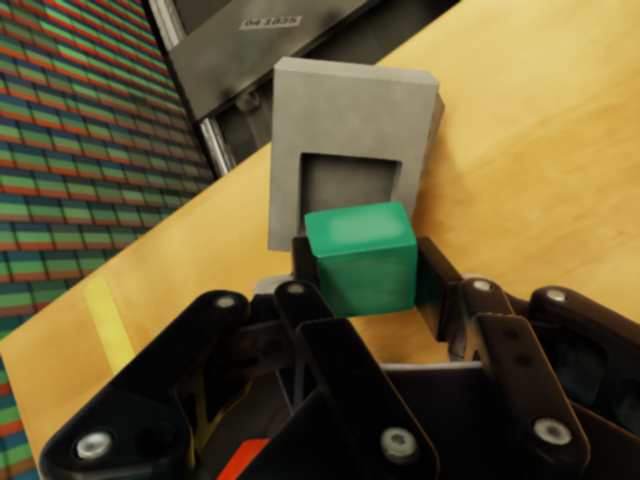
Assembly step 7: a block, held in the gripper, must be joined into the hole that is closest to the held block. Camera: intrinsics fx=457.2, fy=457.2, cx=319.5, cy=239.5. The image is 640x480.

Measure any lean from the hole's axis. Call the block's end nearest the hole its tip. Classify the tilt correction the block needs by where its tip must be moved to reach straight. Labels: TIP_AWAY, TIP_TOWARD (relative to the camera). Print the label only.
TIP_AWAY
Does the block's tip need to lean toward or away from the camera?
It needs to lean away from the camera.
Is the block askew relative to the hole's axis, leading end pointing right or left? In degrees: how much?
Left, 7°
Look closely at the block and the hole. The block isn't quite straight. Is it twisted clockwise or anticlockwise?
anticlockwise
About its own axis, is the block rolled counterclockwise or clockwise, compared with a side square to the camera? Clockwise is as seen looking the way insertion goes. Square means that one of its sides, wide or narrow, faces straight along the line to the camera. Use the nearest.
Clockwise
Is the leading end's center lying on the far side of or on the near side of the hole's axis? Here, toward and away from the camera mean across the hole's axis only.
Far side
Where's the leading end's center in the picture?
[354, 240]
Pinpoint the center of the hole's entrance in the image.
[346, 200]
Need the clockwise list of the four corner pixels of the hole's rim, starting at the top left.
[300, 150], [403, 160], [387, 245], [294, 236]
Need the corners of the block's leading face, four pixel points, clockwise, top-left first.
[303, 211], [401, 199], [399, 266], [313, 276]
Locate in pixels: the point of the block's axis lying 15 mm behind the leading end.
[359, 268]
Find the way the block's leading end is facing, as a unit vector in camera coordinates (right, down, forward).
[-0.07, -0.66, 0.75]
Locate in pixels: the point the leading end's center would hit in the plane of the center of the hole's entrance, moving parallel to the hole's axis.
[354, 224]
